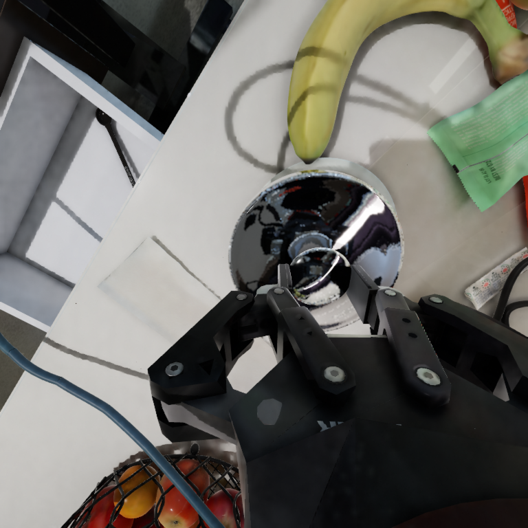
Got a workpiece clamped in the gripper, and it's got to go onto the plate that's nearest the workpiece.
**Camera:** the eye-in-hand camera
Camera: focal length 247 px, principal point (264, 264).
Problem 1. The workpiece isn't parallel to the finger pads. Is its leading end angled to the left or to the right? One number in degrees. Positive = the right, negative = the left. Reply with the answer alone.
+0.4

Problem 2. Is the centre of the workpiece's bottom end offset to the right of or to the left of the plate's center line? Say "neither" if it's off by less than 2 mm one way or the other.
left

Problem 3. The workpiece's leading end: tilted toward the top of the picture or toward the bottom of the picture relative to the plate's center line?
up

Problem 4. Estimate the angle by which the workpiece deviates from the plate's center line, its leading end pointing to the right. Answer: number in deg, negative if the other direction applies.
+5.3

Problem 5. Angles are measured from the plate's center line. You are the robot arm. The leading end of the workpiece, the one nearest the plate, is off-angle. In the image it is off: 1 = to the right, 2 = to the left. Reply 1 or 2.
1

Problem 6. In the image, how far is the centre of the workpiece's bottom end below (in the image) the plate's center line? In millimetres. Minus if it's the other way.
+0.6

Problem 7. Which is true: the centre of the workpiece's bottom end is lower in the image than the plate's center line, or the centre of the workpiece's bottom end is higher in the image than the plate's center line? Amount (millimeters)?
lower, 0.6 mm
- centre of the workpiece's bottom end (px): (311, 256)
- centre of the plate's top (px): (321, 241)
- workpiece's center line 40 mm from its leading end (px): (319, 279)
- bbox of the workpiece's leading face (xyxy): [230, 170, 396, 322]
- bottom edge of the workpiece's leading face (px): (306, 323)
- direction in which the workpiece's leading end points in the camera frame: [0.04, -0.40, 0.91]

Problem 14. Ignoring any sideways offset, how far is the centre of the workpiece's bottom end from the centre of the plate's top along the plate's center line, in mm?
Hard to tell at this size: roughly 19 to 45 mm. A closer look would help.
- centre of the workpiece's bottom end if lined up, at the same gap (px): (335, 255)
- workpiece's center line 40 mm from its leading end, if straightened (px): (325, 276)
